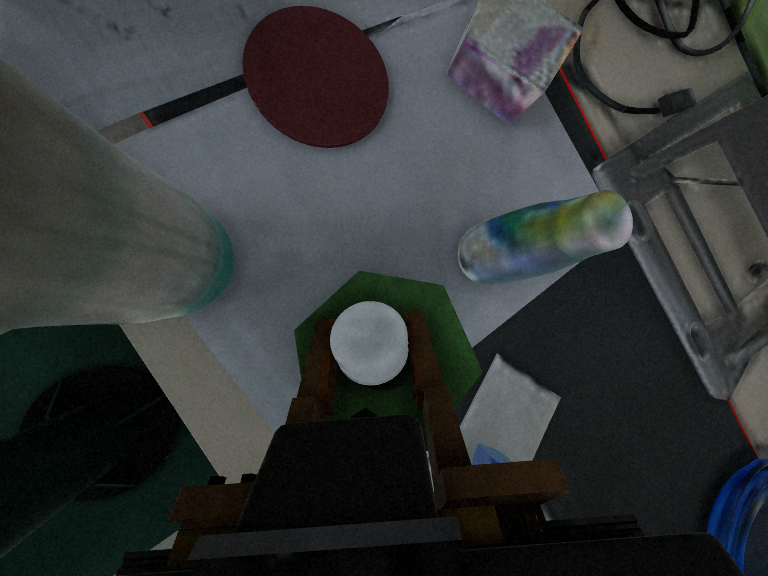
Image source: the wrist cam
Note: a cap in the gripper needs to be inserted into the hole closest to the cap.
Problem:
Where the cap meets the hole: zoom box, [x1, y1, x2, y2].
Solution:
[290, 280, 440, 430]
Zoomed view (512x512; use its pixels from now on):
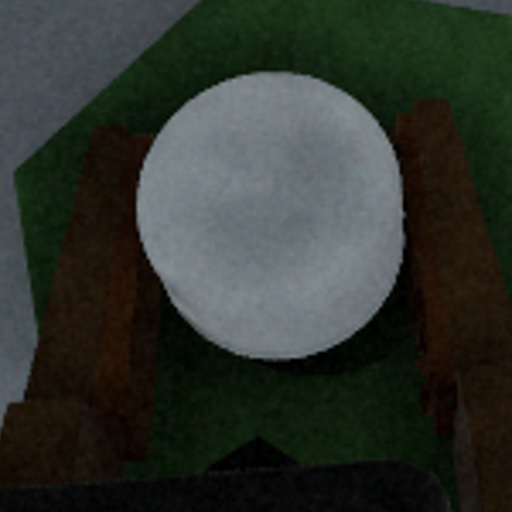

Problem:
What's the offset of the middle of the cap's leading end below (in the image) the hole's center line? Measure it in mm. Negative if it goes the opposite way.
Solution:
1

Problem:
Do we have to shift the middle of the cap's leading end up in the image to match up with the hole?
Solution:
yes

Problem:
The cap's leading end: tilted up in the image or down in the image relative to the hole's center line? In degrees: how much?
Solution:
down, 3.1°

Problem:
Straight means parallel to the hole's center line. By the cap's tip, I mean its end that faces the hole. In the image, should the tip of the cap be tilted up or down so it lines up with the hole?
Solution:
up
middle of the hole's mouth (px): (317, 238)
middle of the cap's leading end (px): (280, 232)
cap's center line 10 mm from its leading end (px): (272, 205)
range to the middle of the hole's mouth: 12.6 cm
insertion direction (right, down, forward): [0.07, 0.45, 0.89]
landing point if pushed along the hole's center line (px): (286, 246)
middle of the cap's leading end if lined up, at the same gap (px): (312, 222)
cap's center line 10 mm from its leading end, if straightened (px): (271, 209)
